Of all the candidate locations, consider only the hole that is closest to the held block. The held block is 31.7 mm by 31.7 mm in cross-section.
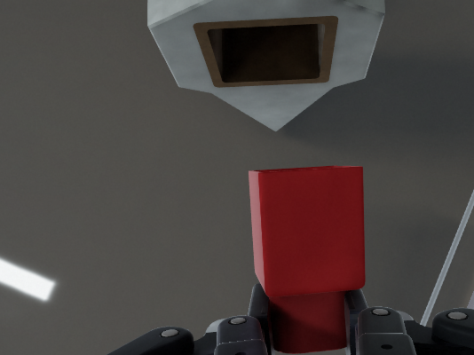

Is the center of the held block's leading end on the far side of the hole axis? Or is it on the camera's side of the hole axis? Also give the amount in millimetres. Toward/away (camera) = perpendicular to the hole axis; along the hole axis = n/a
0.8 mm to the camera's side
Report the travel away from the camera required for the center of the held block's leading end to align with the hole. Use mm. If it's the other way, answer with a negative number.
0.8
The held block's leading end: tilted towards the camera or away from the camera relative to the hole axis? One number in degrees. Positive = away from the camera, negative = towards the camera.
-17.4
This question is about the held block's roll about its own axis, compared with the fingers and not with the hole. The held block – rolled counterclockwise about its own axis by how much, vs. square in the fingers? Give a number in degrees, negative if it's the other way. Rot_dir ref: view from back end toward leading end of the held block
-10.4
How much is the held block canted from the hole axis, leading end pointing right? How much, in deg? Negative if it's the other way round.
-1.2
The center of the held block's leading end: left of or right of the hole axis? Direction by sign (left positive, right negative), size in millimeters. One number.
-9.8
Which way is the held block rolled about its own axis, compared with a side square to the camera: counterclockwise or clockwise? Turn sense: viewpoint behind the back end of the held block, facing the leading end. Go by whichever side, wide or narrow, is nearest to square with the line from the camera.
clockwise
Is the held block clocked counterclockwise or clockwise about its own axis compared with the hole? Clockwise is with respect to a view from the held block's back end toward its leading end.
clockwise
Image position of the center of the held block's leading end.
x=301, y=168
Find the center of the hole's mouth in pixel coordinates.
x=268, y=56
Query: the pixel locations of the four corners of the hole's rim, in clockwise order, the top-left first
x=206, y=29, x=325, y=23, x=319, y=78, x=222, y=82
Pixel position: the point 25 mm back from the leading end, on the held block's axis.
x=304, y=244
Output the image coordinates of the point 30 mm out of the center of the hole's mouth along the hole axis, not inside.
x=270, y=143
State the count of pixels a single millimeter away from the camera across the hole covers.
1.5
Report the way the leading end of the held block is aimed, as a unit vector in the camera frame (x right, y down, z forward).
[-0.06, -0.98, -0.19]
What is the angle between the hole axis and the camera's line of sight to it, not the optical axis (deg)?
62.0
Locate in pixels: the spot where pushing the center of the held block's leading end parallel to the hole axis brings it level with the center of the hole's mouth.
x=297, y=53
